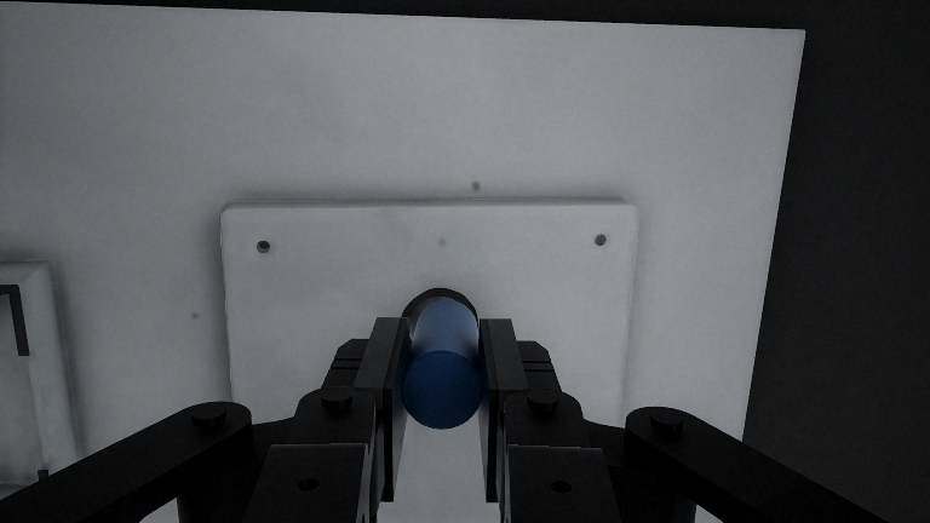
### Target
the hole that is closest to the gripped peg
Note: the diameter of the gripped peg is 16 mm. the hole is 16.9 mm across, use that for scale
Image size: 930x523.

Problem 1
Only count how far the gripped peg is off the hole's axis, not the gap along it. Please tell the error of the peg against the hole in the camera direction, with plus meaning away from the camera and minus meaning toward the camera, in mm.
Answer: -2.5 mm
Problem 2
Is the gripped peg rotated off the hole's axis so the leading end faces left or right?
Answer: right
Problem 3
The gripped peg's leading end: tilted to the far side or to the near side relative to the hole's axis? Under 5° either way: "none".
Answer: far side
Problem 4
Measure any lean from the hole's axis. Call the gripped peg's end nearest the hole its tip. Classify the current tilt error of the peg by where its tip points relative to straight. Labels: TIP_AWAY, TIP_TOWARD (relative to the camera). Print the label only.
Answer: TIP_AWAY
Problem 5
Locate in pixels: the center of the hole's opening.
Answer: (438, 325)
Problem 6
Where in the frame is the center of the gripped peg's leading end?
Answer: (447, 329)
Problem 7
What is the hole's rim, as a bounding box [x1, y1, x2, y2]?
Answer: [407, 296, 469, 354]
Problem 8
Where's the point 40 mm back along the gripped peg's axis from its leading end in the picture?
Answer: (442, 375)
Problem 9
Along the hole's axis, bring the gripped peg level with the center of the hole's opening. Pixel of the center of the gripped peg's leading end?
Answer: (441, 315)
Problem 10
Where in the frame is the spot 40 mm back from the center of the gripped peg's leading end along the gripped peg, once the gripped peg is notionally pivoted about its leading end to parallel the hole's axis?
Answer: (476, 401)
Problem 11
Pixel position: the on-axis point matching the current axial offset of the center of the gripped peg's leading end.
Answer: (444, 339)
